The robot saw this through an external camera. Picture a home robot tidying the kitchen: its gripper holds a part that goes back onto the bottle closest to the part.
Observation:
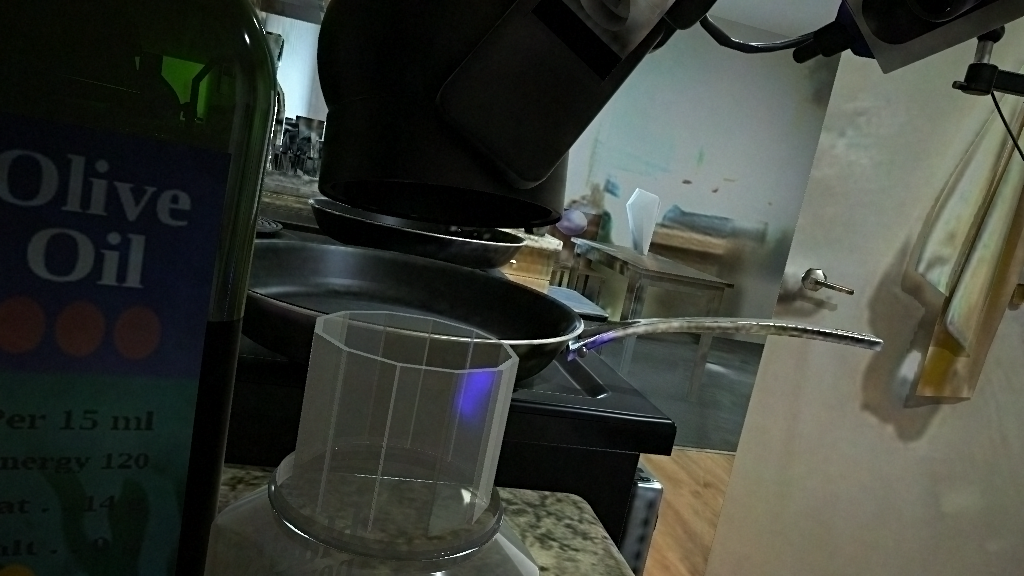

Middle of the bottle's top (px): (418, 338)
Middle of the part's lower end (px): (442, 208)
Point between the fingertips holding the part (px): (452, 193)
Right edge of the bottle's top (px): (517, 355)
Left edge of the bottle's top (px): (314, 320)
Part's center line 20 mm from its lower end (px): (453, 107)
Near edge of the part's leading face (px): (443, 184)
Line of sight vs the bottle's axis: 76°
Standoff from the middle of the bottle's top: 26.6 mm
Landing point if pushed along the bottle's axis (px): (418, 338)
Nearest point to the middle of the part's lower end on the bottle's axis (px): (441, 207)

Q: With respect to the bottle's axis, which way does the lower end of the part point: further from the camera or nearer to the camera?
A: Nearer

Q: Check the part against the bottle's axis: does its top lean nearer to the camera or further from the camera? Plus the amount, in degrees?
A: 13° further

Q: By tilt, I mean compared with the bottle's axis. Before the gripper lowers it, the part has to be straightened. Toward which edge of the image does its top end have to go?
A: Right

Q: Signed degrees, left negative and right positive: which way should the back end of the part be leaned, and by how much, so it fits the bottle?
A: +4°
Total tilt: 14°
